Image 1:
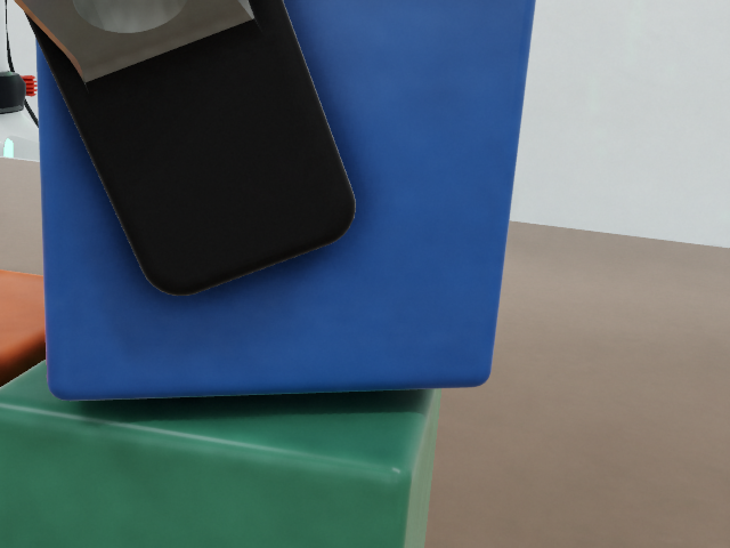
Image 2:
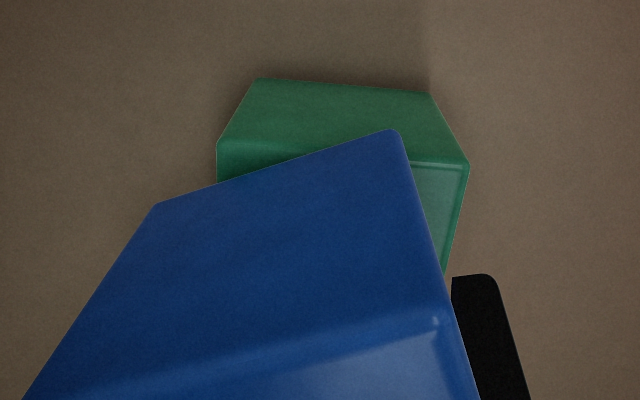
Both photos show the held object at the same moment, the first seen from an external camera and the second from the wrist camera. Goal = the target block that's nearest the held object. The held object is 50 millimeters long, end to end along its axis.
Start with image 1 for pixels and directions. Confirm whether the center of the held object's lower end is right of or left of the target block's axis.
Right
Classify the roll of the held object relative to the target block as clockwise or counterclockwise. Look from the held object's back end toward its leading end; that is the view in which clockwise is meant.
Counterclockwise
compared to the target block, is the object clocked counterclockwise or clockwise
counterclockwise
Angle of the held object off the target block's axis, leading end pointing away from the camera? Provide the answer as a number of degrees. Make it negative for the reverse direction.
0
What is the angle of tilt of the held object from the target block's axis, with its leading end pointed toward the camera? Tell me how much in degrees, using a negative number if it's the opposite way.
0
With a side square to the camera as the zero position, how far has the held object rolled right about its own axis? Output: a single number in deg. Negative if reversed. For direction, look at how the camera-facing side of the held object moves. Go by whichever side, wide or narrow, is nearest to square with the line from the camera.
8
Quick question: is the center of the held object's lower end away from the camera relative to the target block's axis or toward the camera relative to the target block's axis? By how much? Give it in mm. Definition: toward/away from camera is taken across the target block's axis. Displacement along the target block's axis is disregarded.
Away, 3.9 mm
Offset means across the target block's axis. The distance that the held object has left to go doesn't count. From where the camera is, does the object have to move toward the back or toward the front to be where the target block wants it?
front
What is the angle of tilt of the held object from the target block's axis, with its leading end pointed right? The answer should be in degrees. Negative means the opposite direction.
0
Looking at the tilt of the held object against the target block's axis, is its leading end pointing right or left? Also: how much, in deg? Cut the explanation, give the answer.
0°
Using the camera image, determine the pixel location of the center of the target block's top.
x=251, y=354
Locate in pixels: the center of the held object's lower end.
x=258, y=325
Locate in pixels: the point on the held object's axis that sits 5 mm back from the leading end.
x=259, y=290
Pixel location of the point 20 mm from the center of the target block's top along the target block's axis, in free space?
x=257, y=208
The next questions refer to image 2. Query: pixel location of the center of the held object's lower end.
x=313, y=267
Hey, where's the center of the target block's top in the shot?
x=332, y=259
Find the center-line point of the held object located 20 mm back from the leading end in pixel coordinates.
x=307, y=335
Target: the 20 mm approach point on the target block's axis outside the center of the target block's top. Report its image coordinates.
x=330, y=324
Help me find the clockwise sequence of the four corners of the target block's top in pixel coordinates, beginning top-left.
x=213, y=140, x=474, y=163, x=427, y=354, x=218, y=337
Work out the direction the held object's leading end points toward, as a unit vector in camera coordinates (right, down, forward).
[0.03, -0.47, 0.88]
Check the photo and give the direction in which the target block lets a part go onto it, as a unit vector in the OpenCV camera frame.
[0.04, -0.47, 0.88]
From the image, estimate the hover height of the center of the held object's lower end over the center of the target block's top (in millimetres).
2.8 mm
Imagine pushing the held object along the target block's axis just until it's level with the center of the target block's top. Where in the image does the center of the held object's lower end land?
x=313, y=259
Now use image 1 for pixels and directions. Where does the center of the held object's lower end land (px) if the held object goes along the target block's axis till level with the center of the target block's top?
x=257, y=344
